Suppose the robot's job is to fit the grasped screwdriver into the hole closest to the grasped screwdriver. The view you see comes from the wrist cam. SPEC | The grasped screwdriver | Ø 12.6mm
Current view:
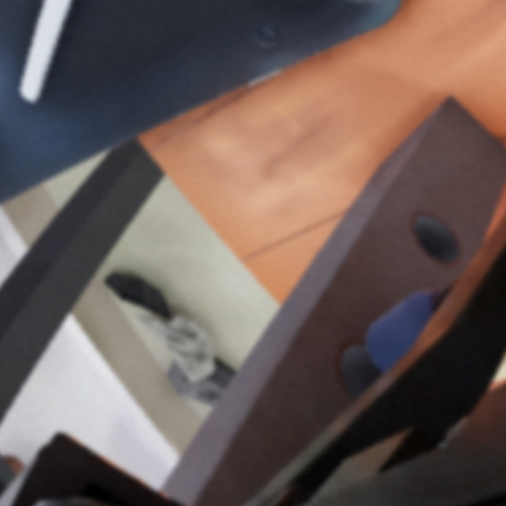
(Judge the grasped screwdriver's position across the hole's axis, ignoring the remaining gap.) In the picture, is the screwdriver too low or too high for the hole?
It's too high in the picture.
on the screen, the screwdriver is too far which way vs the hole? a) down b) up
b
